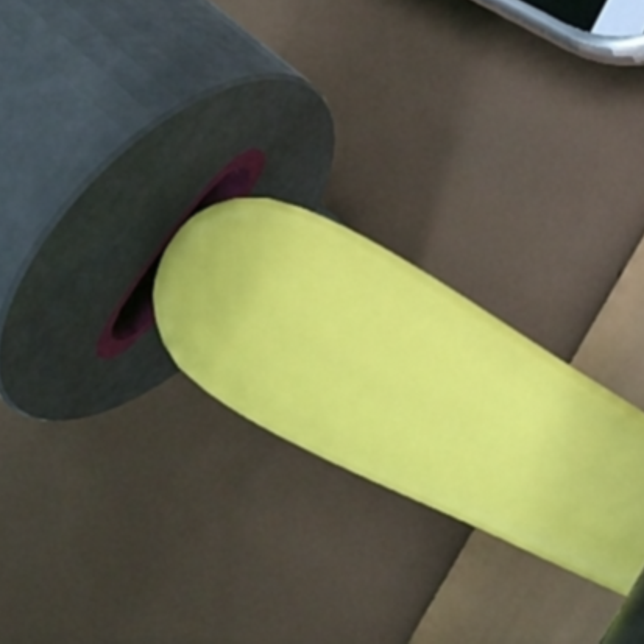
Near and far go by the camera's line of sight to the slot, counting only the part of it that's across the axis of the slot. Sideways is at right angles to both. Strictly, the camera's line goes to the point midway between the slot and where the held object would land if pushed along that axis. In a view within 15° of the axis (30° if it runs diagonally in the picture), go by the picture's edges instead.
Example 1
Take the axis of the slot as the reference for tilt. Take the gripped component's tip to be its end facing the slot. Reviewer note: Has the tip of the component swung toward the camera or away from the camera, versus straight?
The tip has swung 3° toward the camera.
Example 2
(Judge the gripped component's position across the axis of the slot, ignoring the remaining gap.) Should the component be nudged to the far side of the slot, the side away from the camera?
Yes
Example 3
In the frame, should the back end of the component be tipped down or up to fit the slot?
down
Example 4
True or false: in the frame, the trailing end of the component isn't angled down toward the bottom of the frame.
True
